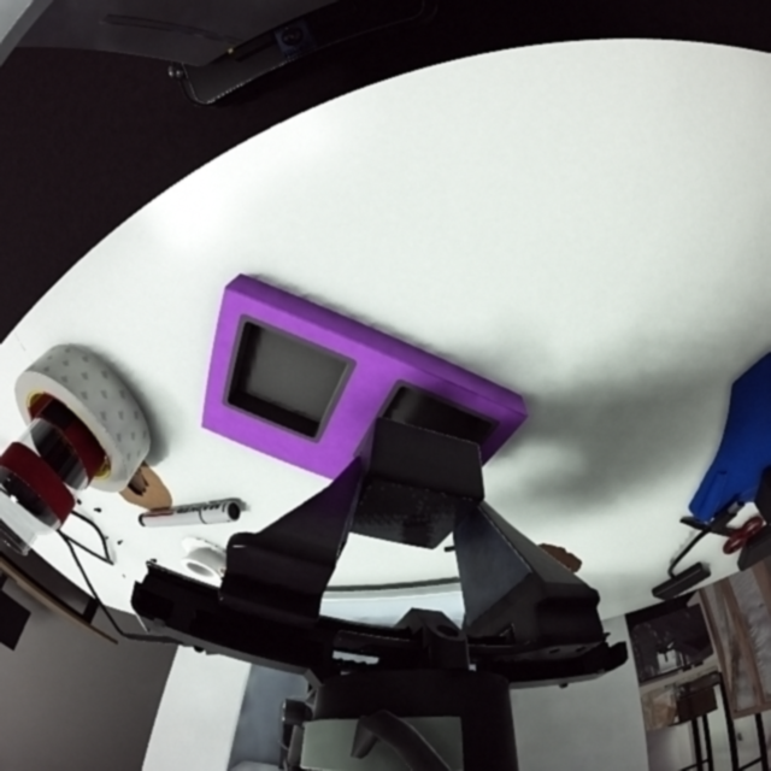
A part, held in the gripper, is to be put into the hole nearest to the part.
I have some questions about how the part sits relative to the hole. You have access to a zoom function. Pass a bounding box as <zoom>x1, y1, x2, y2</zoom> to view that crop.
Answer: <zoom>230, 270, 520, 560</zoom>
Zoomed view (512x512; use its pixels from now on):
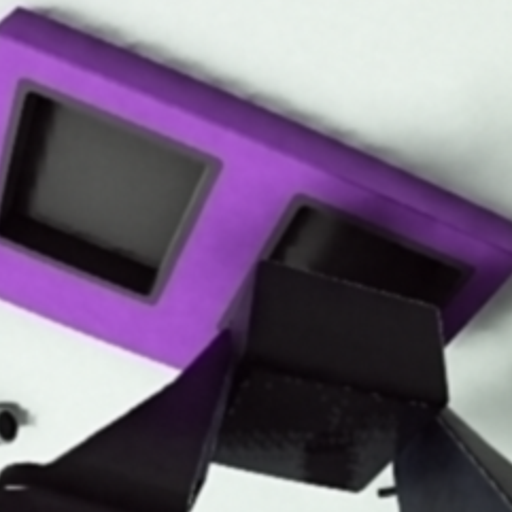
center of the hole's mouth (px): (340, 302)
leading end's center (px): (317, 340)
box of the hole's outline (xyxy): [226, 203, 464, 379]
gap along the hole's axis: 17.0 mm
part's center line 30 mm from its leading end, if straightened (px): (312, 432)
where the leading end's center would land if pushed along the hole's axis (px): (319, 296)
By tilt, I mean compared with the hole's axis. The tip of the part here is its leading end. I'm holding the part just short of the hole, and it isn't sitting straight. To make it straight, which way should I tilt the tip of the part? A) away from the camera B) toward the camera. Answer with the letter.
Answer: A
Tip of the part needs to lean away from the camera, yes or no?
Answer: Yes
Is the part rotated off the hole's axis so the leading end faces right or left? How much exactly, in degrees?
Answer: 0°
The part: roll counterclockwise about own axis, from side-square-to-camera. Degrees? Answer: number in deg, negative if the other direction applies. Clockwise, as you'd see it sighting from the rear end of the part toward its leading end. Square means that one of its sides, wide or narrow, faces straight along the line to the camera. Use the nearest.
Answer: -19
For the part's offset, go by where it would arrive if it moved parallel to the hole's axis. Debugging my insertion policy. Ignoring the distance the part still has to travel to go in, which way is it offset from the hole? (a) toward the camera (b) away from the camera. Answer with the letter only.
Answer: a
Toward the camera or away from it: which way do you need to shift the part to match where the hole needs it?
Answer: Away
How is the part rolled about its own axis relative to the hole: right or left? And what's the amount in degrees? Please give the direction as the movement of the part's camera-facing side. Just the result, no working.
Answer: left, 6°
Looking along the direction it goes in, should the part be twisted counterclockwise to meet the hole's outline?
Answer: No.
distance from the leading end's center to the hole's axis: 6.4 mm
